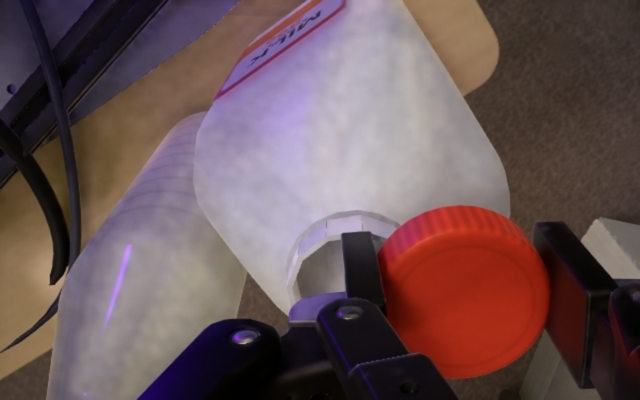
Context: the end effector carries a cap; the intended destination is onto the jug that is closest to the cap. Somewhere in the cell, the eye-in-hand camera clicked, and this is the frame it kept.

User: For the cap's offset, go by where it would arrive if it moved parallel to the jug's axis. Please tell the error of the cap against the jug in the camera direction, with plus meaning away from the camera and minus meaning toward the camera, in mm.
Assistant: -2 mm
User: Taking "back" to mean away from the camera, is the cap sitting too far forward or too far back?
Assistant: too far forward
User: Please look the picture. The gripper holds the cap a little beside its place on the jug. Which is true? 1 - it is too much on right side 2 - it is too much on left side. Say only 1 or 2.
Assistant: 1
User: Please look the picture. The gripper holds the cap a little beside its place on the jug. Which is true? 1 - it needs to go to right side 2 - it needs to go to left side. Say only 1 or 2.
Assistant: 2
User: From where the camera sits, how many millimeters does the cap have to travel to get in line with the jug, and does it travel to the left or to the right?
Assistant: 24 mm, to the left
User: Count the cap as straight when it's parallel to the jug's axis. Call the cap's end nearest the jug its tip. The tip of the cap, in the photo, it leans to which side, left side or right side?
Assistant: left
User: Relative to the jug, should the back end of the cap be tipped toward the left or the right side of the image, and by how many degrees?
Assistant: Toward the left side, 1.6 degrees
